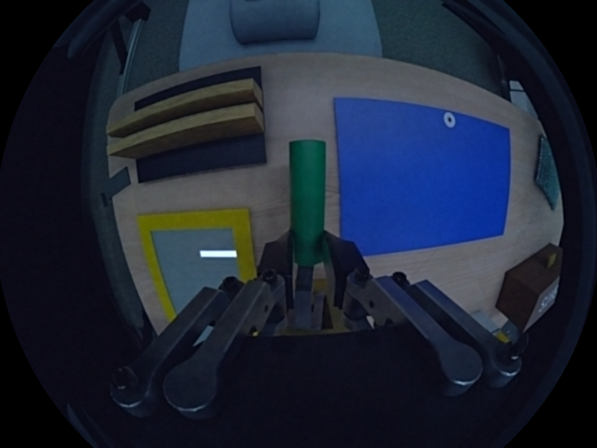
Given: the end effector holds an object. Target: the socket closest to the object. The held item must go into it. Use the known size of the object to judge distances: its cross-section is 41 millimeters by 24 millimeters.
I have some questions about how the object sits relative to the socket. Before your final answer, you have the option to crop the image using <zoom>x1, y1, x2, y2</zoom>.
<zoom>140, 60, 430, 350</zoom>
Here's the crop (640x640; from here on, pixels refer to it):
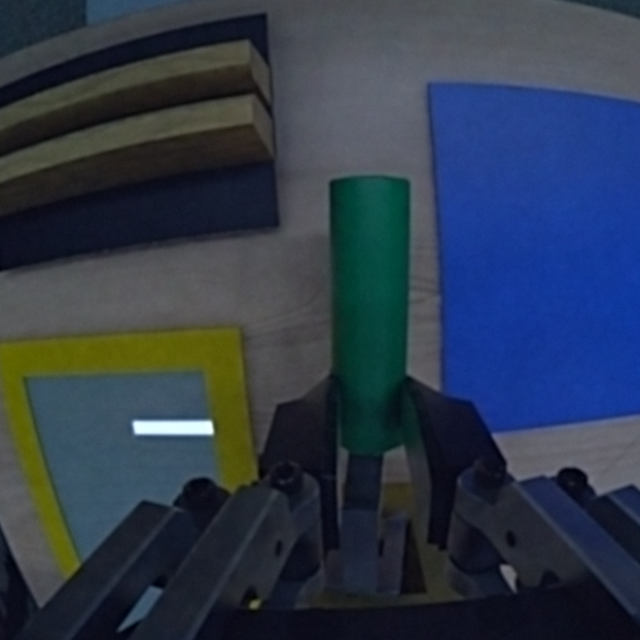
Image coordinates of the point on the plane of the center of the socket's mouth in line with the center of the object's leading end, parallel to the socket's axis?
[366, 557]
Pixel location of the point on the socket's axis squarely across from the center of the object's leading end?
[382, 548]
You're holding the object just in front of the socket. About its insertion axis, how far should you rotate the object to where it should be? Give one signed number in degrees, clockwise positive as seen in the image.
-9°
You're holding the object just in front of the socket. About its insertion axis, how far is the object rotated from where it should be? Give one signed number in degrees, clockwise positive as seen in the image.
+9°
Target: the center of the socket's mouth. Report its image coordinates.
[382, 553]
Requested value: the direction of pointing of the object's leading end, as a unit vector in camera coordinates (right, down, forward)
[0.00, 0.95, 0.31]
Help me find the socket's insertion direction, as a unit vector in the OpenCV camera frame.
[0.00, 0.96, 0.27]
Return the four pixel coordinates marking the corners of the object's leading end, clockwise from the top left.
[341, 513], [405, 518], [398, 599], [319, 591]
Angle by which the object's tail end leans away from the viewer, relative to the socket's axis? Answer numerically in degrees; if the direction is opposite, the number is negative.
-2
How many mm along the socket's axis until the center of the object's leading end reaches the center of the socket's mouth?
2.2 mm
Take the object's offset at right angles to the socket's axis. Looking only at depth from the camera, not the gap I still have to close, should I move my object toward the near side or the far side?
Toward the far side.
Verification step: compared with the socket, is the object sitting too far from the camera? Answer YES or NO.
NO
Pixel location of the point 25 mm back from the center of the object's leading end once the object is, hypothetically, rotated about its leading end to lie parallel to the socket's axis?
[368, 490]
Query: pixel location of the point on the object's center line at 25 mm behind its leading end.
[368, 491]
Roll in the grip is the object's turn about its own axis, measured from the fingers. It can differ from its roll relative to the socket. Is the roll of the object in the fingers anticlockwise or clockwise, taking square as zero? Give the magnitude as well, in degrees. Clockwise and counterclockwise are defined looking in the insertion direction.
Clockwise, 9 degrees
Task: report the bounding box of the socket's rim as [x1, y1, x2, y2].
[345, 517, 427, 596]
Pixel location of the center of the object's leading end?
[367, 552]
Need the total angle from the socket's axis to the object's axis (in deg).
2 degrees
